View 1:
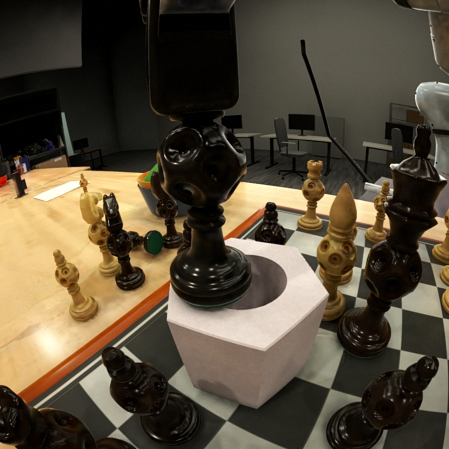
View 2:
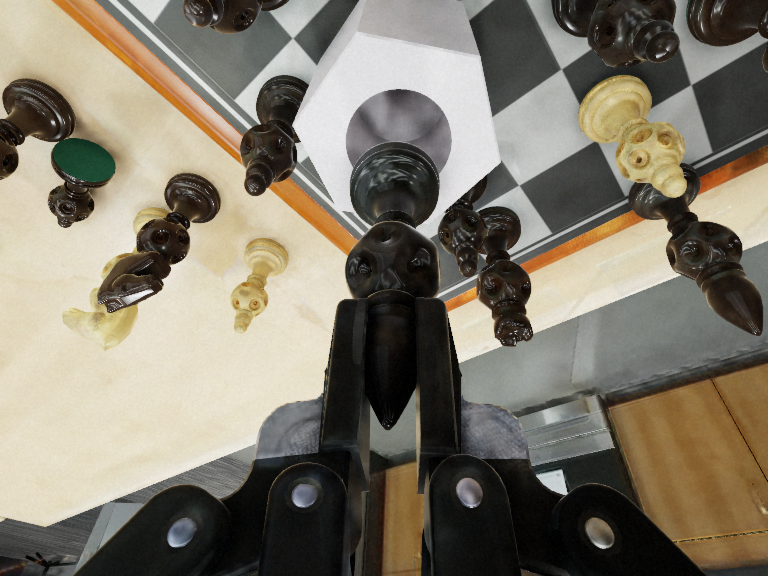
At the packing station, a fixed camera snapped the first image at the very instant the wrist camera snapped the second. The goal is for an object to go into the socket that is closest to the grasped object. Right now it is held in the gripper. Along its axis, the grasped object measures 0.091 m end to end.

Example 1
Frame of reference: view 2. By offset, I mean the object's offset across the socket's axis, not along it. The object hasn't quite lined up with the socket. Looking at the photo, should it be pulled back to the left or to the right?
It should be pulled back to the right.

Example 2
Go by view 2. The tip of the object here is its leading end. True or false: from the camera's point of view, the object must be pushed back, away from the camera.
False
